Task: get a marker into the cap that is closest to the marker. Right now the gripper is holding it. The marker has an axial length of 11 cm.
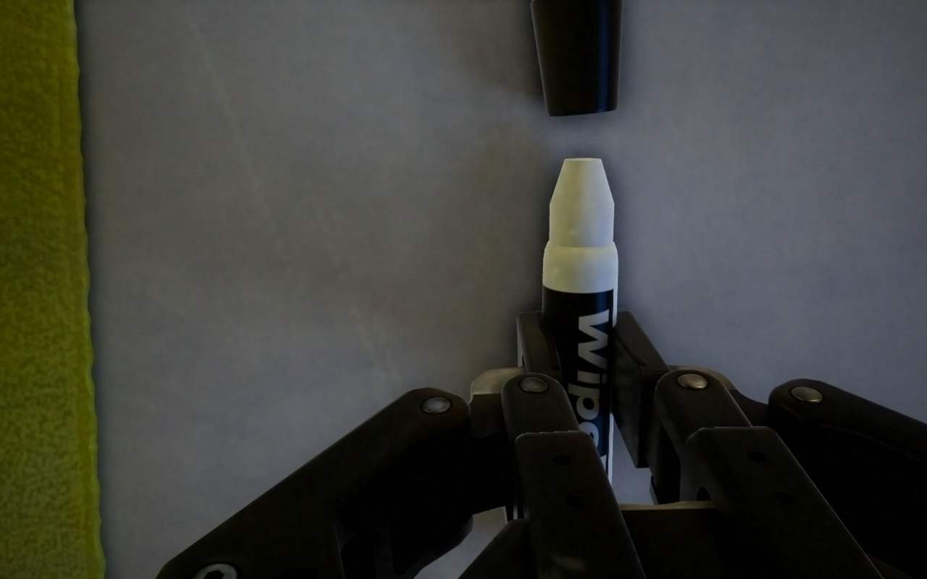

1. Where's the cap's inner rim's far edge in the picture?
[582, 109]

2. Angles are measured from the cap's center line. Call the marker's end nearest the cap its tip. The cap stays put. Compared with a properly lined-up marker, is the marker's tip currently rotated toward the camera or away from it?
The tip is rotated 2.9° away from the camera.

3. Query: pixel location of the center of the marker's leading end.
[582, 159]

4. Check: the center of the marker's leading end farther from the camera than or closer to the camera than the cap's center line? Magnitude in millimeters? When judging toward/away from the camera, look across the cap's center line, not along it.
Can't tell exactly from this view: probably between 8.0 mm closer and 9.0 mm farther. A closer look or another angle would help.

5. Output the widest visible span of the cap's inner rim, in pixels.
68 px

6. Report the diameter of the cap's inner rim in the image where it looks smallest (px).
4 px

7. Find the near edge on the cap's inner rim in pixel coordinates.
[582, 113]

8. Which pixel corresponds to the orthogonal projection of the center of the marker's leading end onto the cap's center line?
[584, 159]

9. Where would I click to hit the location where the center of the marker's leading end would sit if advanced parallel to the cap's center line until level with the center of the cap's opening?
[580, 111]

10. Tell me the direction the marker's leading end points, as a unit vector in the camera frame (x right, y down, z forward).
[-0.02, -0.97, -0.26]

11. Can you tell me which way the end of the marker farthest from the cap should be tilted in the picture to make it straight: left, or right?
Right

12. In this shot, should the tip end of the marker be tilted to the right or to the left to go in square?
It should be tilted to the left.
